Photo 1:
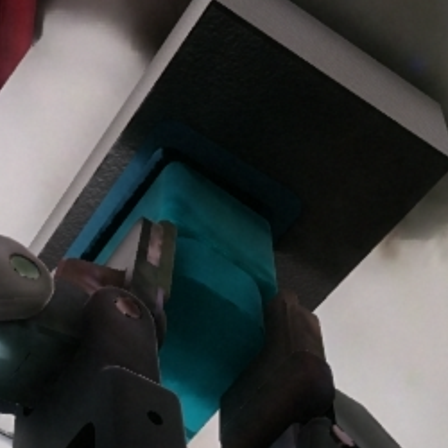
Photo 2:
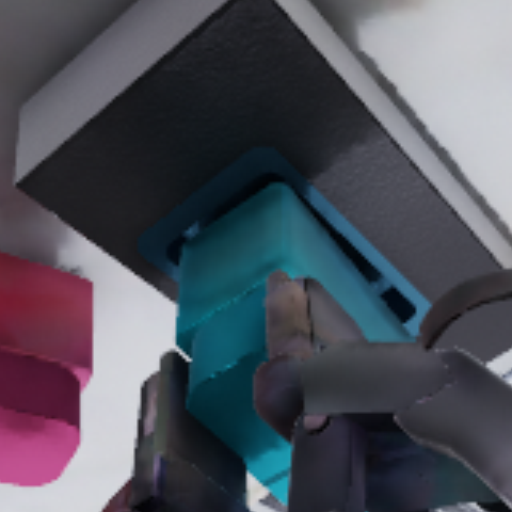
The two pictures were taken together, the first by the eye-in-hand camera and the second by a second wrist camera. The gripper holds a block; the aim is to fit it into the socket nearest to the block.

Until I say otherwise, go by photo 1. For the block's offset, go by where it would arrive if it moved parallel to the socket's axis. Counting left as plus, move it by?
1 mm
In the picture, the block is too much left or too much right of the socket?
Too much right
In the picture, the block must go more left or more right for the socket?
More left
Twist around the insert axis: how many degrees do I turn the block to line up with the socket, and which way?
3°, counterclockwise
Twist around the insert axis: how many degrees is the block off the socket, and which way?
3°, clockwise
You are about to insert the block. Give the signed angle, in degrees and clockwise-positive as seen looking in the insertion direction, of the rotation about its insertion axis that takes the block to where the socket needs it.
-3°
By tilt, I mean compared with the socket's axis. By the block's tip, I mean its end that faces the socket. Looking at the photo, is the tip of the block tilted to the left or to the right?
To the left.
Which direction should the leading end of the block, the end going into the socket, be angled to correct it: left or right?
right
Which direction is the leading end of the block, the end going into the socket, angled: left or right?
left
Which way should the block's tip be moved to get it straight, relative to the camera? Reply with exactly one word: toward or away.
toward
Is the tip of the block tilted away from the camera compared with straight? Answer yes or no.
yes
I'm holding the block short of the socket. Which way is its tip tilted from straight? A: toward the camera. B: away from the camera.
B
